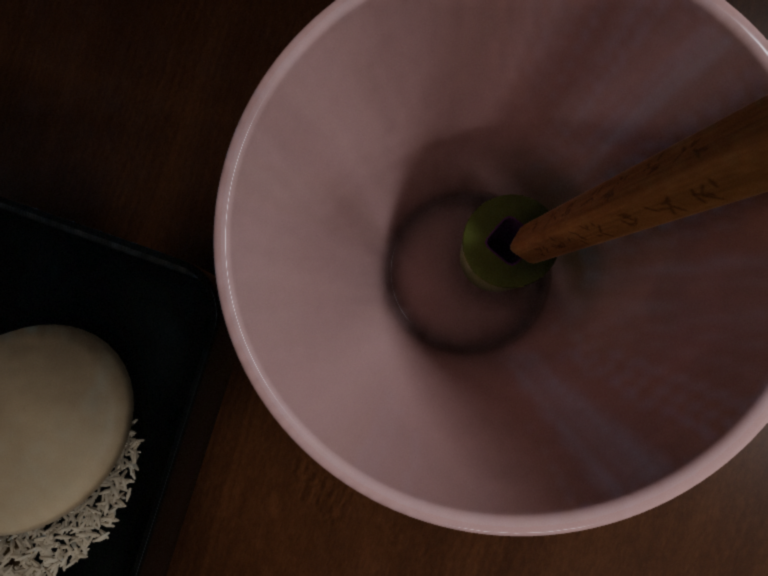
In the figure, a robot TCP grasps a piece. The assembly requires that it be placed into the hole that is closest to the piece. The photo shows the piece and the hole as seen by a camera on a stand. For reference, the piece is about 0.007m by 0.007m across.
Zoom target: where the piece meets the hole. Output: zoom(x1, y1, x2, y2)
zoom(490, 170, 630, 310)
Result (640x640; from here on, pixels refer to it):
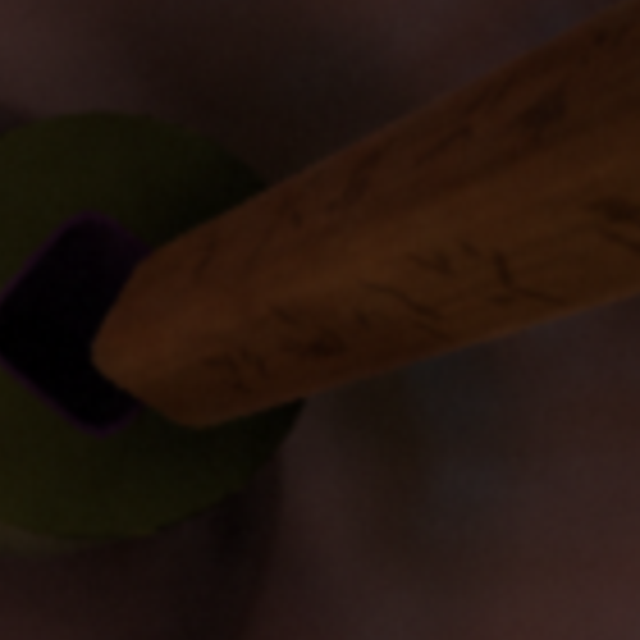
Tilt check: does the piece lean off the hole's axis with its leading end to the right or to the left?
left
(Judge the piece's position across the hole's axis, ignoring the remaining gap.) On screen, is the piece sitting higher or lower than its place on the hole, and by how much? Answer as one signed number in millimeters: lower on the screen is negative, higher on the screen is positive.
-1.8 mm
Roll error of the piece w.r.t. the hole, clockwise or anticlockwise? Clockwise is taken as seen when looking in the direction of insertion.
anticlockwise
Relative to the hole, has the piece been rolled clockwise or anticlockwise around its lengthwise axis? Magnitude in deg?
10° anticlockwise
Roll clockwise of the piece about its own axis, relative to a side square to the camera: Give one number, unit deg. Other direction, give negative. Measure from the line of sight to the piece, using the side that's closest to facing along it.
-35
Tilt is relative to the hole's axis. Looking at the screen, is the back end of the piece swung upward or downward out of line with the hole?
upward
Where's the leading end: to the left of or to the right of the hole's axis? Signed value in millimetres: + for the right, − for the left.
2.8
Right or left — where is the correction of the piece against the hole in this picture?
Left
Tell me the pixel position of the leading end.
(170, 342)
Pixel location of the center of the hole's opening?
(94, 323)
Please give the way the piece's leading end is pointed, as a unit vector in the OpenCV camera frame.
[-0.10, 0.08, 0.99]
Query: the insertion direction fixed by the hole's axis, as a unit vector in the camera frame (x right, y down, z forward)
[0.17, 0.03, 0.99]
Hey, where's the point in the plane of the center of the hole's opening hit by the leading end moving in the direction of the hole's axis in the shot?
(152, 356)
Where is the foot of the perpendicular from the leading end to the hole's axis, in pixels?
(109, 307)
